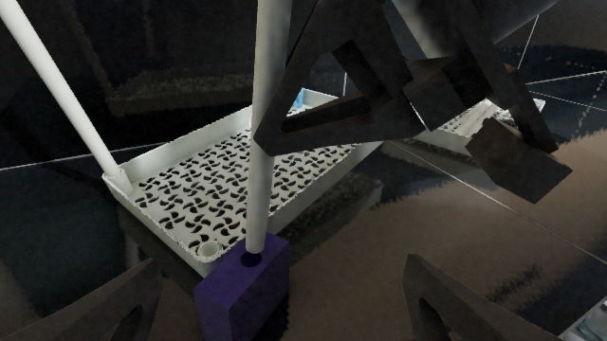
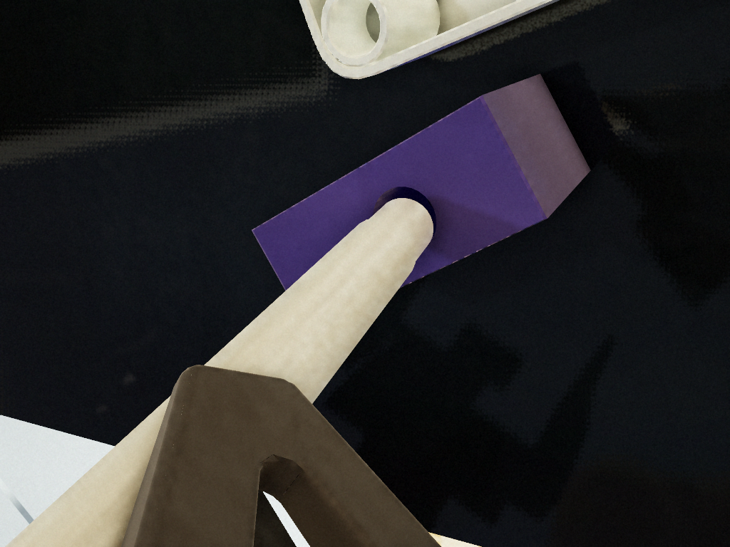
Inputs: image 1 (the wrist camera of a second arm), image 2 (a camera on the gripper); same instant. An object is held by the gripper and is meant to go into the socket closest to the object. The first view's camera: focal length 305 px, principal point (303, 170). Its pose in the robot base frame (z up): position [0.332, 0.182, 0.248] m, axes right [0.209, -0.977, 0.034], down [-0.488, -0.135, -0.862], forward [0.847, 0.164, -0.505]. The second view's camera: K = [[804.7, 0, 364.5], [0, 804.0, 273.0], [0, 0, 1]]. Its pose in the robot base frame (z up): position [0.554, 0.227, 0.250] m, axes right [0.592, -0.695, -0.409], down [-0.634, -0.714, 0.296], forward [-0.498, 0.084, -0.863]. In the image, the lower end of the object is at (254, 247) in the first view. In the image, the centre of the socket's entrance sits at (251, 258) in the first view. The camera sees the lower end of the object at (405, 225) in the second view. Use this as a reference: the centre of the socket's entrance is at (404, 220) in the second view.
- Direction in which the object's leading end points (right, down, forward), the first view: [-0.14, 0.85, 0.50]

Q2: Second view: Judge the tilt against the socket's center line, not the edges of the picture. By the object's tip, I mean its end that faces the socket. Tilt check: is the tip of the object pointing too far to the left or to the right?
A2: left

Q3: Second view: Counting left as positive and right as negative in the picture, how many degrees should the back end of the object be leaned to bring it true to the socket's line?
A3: 5°

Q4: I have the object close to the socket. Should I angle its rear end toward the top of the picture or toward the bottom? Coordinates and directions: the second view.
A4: Top

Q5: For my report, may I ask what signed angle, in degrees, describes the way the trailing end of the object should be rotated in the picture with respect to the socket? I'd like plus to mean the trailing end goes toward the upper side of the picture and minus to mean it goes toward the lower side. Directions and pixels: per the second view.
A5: +3°
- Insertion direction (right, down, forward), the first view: [-0.03, 0.86, 0.51]
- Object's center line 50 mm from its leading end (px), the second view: (319, 319)
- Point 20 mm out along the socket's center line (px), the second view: (368, 243)
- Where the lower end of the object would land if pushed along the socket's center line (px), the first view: (255, 255)
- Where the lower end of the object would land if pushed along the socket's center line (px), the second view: (418, 216)
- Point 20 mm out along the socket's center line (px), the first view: (249, 237)
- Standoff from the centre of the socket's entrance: 8 mm

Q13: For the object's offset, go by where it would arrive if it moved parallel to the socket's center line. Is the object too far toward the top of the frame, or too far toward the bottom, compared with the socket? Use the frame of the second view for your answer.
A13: Too far toward the top

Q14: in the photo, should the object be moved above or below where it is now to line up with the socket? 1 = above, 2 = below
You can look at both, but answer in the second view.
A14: 2
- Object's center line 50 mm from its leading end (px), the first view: (259, 188)

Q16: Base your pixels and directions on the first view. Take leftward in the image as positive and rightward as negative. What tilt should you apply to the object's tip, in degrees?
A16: -6°

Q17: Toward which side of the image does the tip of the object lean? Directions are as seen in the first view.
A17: Left
